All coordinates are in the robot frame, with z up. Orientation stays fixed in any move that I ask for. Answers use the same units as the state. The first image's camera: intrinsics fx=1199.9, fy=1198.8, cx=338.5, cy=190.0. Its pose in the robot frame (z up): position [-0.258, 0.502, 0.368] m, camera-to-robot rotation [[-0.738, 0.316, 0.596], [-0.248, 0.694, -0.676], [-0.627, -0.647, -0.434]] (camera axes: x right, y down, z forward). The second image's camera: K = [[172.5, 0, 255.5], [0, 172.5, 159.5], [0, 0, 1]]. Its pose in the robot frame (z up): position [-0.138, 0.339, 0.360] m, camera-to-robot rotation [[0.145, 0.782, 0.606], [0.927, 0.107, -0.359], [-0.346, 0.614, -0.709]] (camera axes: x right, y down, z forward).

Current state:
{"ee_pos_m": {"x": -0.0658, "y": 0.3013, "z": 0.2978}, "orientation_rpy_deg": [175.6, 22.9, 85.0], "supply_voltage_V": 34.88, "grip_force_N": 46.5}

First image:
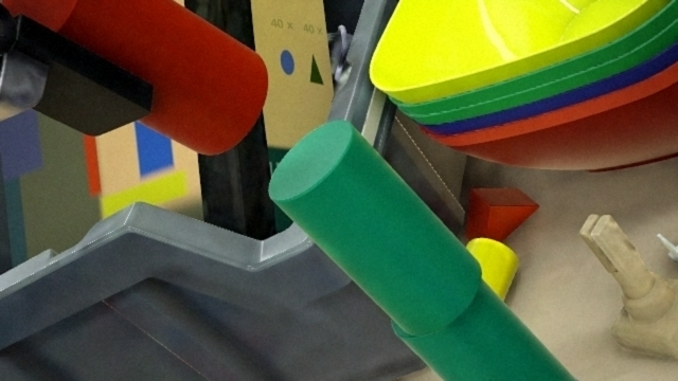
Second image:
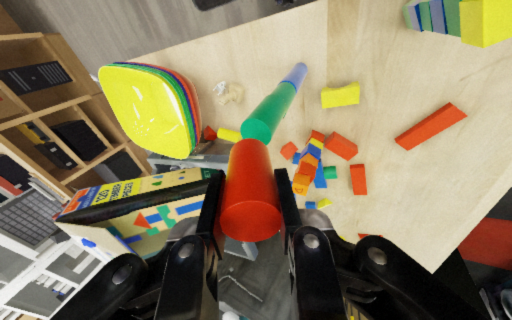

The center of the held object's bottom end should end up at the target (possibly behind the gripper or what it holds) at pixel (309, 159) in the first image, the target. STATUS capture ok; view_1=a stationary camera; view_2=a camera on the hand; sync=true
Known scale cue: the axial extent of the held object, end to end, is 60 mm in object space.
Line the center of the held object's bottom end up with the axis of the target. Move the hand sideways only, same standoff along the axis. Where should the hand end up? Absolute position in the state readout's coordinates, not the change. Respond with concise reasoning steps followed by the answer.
Now at {"x": -0.0658, "y": 0.3013, "z": 0.2978}
Move by {"x": -0.0009, "y": -0.0066, "z": 0.0000}
x: -0.0658 - 0.0009 = -0.0667
y: 0.3013 - 0.0066 = 0.2947
z: 0.2978 + 0.0000 = 0.2978
=> {"x": -0.0667, "y": 0.2947, "z": 0.2978}
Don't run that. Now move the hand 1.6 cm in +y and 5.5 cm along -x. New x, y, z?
{"x": -0.1208, "y": 0.3173, "z": 0.2978}
